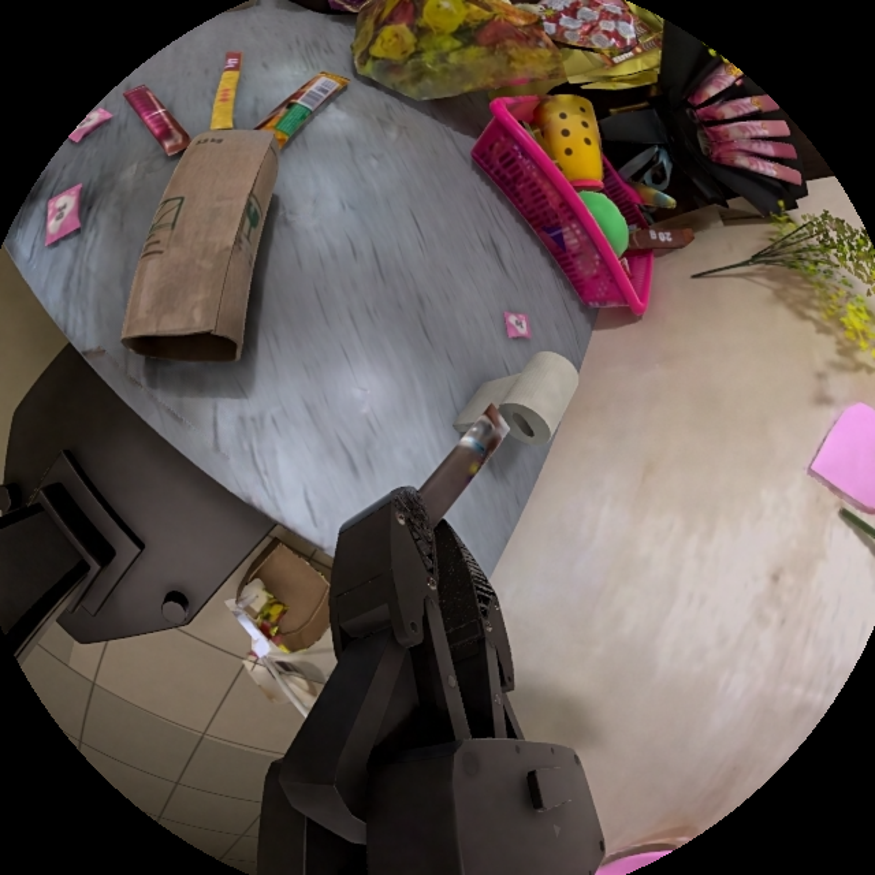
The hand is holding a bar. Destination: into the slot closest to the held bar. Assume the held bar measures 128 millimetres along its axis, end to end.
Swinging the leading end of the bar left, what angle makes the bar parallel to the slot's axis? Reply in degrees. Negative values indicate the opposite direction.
+3.9

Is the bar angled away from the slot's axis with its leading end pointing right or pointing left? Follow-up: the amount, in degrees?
Right, 3.9°

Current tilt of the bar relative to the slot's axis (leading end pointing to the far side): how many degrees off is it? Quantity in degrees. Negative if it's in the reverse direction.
0.0

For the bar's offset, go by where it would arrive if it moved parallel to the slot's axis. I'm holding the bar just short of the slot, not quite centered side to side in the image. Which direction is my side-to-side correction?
Rightward.

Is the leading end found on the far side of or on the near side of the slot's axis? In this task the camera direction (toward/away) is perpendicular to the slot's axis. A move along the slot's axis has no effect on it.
Near side

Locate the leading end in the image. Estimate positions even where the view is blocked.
(501, 415)

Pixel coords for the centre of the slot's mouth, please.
(523, 425)

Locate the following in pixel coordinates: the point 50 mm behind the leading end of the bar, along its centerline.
(452, 477)

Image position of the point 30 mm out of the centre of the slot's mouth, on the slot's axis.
(500, 461)

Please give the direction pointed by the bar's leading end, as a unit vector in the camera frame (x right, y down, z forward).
[0.61, -0.70, 0.37]

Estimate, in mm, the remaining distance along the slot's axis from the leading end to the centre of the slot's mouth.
6.6 mm

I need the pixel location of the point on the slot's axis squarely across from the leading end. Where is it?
(518, 432)

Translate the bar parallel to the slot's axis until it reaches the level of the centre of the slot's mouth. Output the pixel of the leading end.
(506, 408)
